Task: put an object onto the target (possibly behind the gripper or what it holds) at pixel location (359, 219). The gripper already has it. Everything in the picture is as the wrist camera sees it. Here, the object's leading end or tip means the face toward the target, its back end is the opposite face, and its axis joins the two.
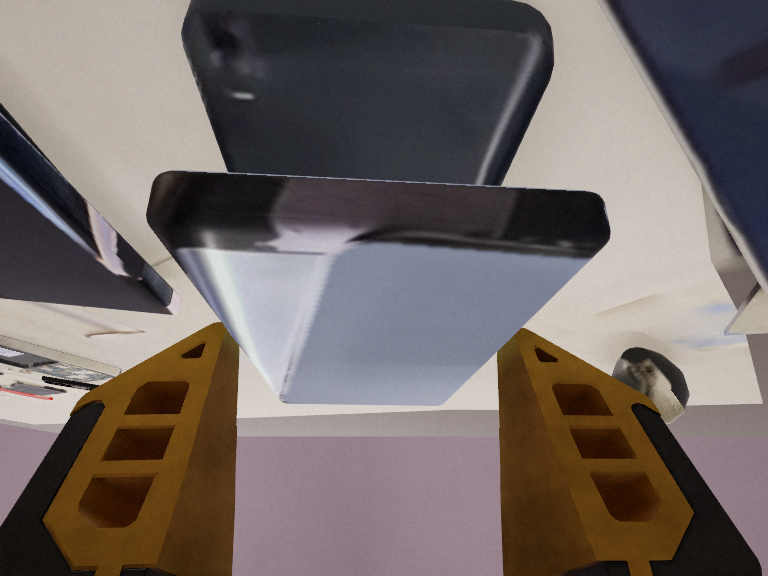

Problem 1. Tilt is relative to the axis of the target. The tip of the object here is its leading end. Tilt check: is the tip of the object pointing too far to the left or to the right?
left
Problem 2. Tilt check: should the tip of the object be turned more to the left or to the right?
right
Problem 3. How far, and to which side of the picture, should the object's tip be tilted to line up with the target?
6° to the right
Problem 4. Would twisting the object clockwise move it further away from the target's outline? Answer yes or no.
Yes
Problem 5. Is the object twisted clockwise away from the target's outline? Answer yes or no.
Yes
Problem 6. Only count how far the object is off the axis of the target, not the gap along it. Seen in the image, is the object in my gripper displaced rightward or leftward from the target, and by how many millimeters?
Rightward, 4.8 mm
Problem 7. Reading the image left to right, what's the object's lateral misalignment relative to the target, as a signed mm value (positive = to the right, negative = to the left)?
+4.8 mm
